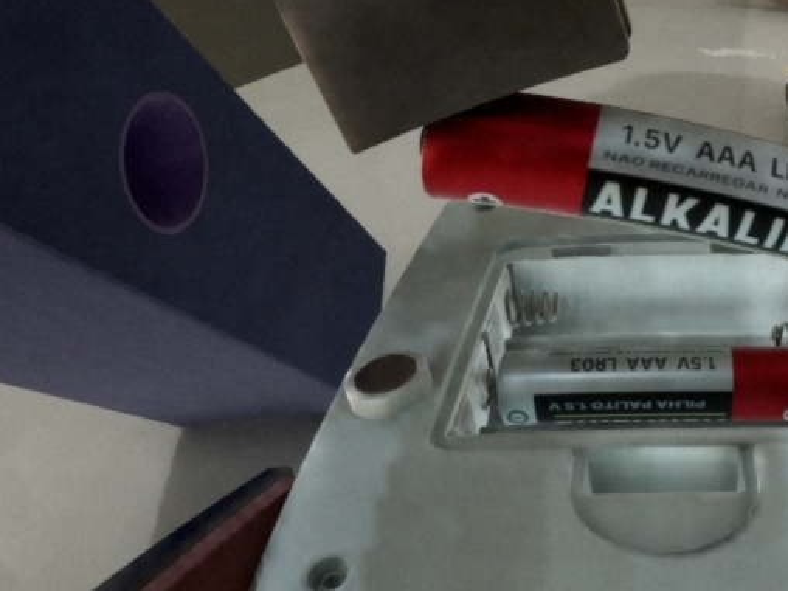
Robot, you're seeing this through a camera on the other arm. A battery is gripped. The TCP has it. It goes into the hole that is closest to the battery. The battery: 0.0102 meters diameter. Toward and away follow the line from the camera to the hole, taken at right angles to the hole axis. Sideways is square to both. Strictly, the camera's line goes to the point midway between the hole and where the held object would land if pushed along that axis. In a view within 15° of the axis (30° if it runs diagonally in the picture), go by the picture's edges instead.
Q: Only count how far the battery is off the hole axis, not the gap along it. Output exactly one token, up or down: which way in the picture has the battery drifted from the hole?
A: down

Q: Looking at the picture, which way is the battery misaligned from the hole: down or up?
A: Down

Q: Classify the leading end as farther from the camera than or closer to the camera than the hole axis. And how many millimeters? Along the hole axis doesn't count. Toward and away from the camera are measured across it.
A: Closer, 7.6 mm

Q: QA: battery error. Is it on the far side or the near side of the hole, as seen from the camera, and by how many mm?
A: Near side, 7.6 mm

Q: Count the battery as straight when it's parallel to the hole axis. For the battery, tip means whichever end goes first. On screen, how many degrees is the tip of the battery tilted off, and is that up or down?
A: 13°, up

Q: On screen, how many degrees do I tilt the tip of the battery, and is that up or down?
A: 13°, down

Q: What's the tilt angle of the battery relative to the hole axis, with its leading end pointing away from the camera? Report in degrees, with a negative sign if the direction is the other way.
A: -3

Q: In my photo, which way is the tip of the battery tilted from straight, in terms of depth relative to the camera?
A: Toward the camera

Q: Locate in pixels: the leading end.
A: [423, 139]

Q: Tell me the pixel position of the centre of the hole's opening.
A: [166, 161]

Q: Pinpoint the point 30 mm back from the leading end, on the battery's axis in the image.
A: [764, 197]

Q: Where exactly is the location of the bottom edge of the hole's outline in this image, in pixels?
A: [178, 226]

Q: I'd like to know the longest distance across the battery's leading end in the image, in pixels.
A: 113 px

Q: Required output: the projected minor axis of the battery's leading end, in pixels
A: 27 px

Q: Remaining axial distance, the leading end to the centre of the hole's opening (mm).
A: 32.9 mm

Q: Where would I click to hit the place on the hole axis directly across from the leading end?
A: [445, 99]

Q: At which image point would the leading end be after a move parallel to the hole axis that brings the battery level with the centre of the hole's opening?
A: [130, 206]
